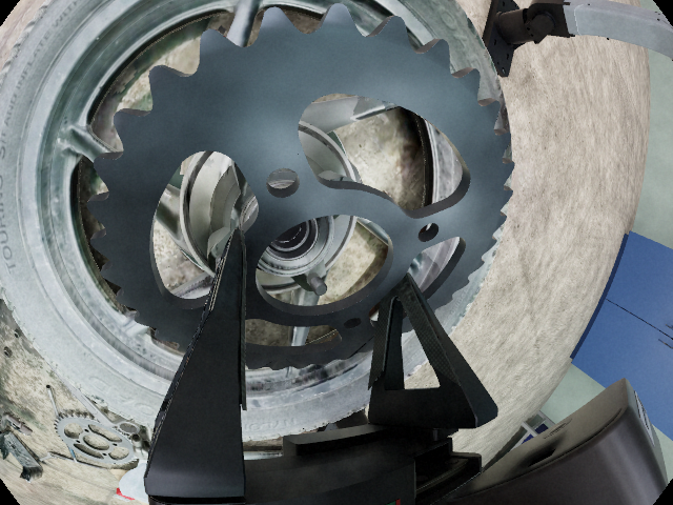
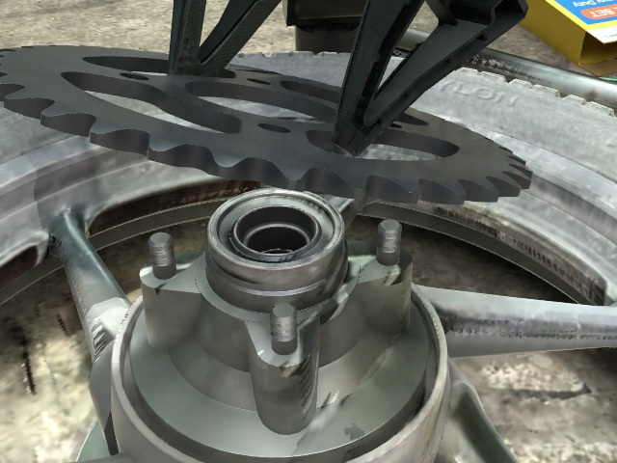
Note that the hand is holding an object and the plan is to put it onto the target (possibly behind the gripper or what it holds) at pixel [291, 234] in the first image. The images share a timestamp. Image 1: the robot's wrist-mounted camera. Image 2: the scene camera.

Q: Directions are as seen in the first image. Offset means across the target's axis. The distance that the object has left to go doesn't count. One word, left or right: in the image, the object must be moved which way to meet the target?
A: left
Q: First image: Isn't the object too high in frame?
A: Yes
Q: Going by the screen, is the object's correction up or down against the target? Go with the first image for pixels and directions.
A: The correction is down on the screen.
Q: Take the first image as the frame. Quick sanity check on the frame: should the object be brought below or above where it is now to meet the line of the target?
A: Below
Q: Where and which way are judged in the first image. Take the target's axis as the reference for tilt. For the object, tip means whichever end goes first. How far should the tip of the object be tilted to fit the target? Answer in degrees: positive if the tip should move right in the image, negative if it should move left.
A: -6°
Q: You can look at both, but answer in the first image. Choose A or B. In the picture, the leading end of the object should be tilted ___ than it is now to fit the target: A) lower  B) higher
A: A
